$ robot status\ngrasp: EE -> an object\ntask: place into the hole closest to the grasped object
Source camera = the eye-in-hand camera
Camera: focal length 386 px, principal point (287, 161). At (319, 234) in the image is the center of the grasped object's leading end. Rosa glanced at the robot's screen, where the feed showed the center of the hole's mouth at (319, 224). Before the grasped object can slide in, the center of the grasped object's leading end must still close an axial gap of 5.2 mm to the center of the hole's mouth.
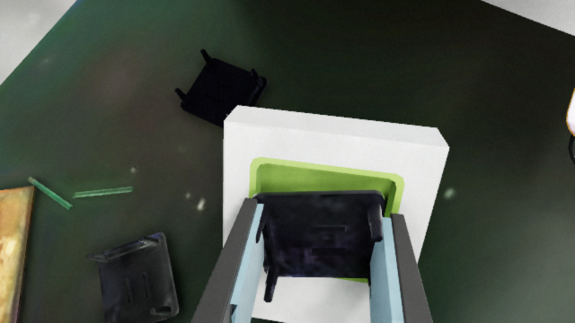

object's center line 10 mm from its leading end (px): (318, 254)
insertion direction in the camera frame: [0.13, -0.41, 0.90]
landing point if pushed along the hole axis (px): (320, 226)
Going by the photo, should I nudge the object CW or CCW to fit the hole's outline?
Nudge it 10° CW.
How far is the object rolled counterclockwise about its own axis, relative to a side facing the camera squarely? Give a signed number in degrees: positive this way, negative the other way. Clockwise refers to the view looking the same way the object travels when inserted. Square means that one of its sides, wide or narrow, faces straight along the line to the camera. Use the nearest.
+7
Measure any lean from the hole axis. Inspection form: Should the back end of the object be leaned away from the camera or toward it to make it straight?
The back end should be leaned 8° toward the camera.
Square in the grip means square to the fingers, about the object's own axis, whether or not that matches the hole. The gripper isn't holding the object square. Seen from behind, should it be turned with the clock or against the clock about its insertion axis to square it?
It should be turned with the clock.
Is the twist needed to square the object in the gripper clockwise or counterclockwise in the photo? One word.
clockwise
